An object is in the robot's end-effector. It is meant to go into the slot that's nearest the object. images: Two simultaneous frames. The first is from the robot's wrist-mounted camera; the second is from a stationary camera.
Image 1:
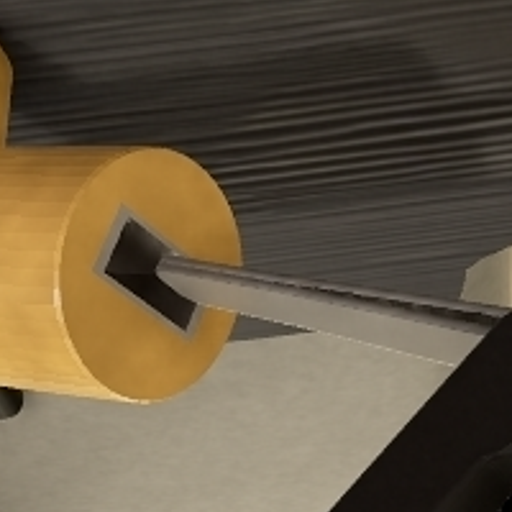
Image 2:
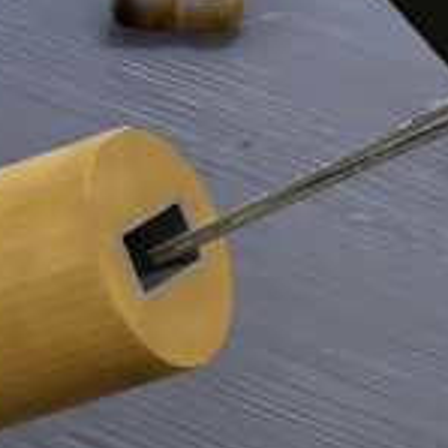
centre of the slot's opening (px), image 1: (157, 275)
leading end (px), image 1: (171, 277)
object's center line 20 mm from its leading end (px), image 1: (306, 304)
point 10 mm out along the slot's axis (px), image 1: (226, 279)
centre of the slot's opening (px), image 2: (161, 247)
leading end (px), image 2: (161, 254)
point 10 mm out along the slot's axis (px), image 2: (234, 223)
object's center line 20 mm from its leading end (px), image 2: (301, 187)
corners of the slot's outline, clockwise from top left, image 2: (121, 236), (178, 201), (200, 257), (144, 293)
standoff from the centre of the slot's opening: 0.6 mm
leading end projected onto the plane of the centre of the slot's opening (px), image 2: (157, 255)
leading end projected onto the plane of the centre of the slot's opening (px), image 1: (167, 277)
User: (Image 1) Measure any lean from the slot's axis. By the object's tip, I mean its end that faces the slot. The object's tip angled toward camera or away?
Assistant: away
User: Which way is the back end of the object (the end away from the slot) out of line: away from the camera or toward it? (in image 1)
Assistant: Toward it
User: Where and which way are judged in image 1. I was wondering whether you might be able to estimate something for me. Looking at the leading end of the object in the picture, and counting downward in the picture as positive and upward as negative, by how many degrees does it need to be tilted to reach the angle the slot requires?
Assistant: +6°
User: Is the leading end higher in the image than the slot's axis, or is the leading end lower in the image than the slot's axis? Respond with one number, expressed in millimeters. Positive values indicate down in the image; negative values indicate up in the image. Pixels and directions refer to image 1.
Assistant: 0.2
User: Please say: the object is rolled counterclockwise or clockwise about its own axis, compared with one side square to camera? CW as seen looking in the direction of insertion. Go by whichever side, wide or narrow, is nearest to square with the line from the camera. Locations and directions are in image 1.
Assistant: clockwise
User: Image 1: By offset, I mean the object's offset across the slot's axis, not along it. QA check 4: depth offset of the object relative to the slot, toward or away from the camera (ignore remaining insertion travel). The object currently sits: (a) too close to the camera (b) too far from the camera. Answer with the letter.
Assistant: b
